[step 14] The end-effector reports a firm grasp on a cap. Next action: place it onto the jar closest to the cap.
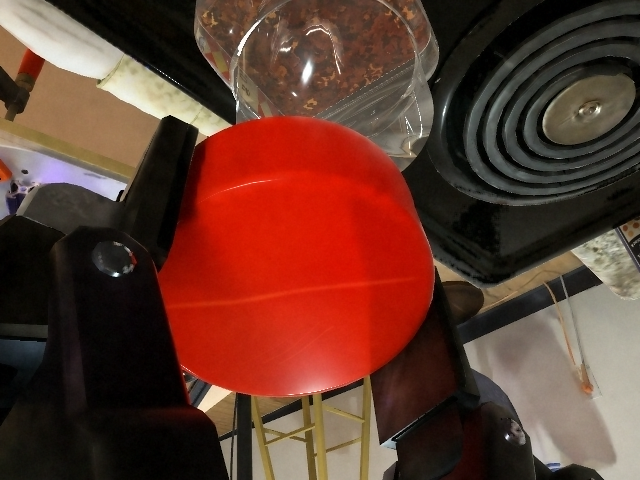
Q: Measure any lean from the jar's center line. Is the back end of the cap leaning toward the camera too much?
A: Yes

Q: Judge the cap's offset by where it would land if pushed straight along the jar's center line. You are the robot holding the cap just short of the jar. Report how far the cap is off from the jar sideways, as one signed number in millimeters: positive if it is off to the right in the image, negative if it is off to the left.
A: -14.7 mm

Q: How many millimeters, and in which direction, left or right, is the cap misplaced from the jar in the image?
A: 14.7 mm, left

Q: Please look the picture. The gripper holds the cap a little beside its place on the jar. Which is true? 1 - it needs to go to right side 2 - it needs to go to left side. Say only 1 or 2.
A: 1
